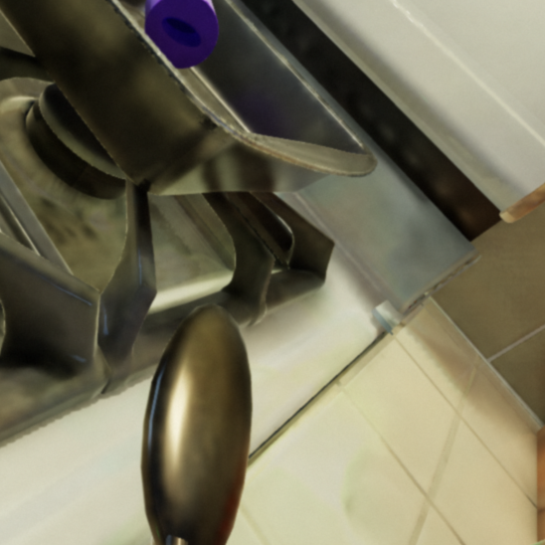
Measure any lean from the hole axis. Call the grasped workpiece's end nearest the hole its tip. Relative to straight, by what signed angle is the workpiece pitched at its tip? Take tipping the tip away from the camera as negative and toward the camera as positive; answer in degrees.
-2°

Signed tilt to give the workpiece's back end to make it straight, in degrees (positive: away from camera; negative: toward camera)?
+2°

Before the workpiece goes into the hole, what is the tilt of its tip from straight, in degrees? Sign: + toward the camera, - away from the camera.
-2°

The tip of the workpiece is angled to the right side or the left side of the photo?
It is angled to the right side.

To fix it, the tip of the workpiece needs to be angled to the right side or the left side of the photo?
It needs to be angled to the left side.
